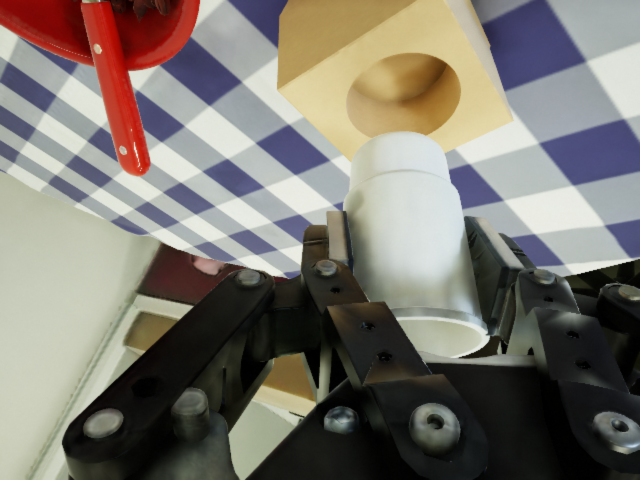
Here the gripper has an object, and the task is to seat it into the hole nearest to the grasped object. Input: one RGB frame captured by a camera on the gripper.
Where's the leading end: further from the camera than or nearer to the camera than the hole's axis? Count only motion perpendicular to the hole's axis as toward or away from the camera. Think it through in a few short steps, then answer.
Leading end at x=397, y=155, hole at x=402, y=101
Gap along the axis ≈ 28.9 mm
Pushed straight in, it lands at x=389, y=100
Its miss has a component of 3.7 px nearer to the camera
Scale that way ≈ 1.96 px/mm
Offset = 3.7 / 1.96 = 1.9 mm
Answer: nearer
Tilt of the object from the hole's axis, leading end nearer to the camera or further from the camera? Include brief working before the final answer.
If it were straight, the object would be seen about 48° from end-on
It's seen about 52° from end-on
Its back end leans 52 - 48 = 4° further from the camera, so its leading end points nearer to the camera
Answer: nearer
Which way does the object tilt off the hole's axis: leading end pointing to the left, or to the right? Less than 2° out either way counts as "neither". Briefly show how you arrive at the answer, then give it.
Leading end at x=397, y=155
50 mm back along its center line: x=405, y=283
If it were straight, that would be at x=414, y=277
The difference has a component of 10.3 px to the left
At about 3.3 px/mm, that's 10.3 / 3.3 = 3.1 mm
Its back end leans asin(3.1 / 50) = 4° that way, so its leading end points to the right
Answer: right
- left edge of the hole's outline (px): x=347, y=113
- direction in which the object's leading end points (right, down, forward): [0.02, -0.88, 0.48]
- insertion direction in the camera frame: [-0.02, -0.83, 0.56]
